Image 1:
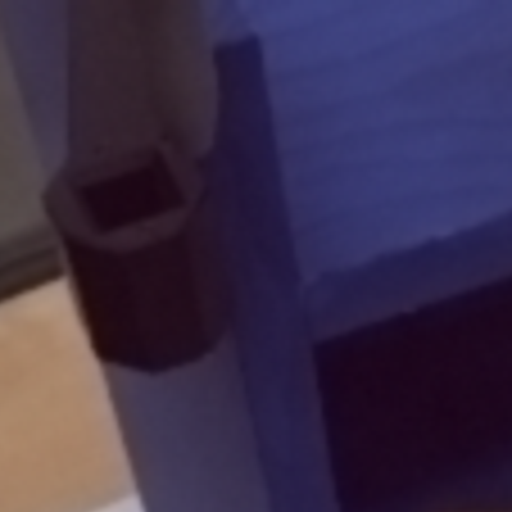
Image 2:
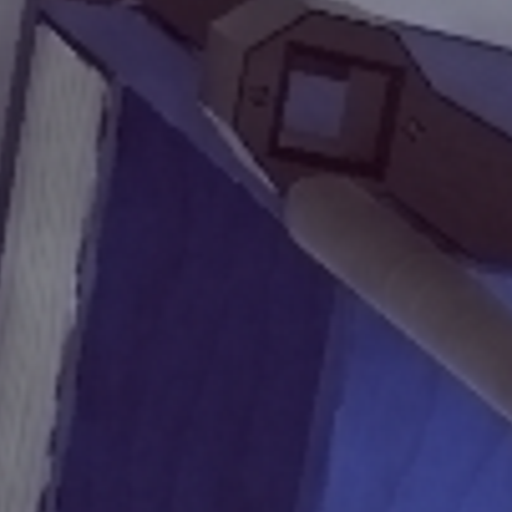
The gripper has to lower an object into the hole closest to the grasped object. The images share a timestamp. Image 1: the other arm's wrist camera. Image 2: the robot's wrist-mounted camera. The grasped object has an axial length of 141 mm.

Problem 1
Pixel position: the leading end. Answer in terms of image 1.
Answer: (193, 149)
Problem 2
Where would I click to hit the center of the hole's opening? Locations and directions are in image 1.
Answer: (126, 189)
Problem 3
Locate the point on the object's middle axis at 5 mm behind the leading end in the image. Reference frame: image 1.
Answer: (181, 82)
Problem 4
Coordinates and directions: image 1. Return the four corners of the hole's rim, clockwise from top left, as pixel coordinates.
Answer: (71, 174), (152, 149), (180, 203), (98, 229)
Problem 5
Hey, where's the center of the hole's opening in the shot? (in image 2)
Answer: (336, 112)
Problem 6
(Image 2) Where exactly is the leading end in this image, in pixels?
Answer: (307, 198)
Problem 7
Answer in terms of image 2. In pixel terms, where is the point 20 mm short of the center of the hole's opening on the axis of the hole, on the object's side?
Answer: (410, 167)
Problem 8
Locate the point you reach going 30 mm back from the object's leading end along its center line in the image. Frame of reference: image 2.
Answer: (468, 327)
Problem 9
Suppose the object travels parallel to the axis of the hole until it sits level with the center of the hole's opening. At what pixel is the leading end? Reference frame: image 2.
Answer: (299, 192)
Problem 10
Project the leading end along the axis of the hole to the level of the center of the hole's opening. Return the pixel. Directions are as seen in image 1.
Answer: (199, 178)
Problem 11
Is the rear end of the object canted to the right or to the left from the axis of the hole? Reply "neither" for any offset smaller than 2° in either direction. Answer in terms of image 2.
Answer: right
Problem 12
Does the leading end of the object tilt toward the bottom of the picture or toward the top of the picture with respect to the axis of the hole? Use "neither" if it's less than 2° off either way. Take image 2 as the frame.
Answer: up
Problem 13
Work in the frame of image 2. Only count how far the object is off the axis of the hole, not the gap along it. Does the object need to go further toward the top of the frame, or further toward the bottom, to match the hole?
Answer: Further toward the top
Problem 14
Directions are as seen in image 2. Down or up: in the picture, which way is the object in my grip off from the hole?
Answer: down
